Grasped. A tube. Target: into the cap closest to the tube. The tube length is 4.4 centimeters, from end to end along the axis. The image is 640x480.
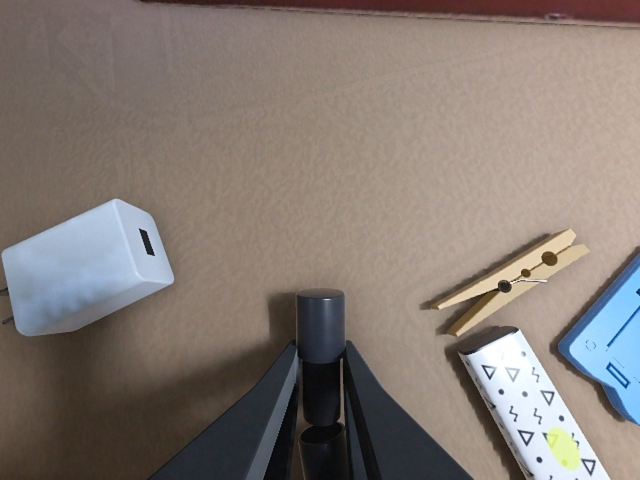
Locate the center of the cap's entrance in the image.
(321, 431)
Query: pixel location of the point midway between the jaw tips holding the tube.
(321, 352)
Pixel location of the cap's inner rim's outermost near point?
(323, 442)
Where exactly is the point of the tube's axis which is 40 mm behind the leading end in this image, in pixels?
(320, 302)
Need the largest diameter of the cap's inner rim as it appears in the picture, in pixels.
43 px
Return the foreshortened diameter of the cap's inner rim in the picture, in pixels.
19 px
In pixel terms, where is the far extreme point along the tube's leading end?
(320, 401)
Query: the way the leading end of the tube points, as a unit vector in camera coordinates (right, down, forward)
[0.01, 1.00, 0.02]
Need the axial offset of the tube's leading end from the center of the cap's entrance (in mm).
7 mm
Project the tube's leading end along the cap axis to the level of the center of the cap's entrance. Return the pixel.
(325, 434)
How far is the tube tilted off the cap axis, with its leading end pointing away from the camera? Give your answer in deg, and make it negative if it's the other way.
15
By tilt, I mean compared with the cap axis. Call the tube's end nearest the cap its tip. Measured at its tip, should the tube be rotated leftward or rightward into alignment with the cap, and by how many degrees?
Rightward, 9°
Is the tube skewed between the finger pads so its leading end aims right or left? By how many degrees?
right, 1°
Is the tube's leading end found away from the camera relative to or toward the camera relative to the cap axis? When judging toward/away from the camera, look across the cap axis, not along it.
toward
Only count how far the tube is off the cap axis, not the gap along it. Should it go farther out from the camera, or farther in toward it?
Farther out from the camera, 3 mm.
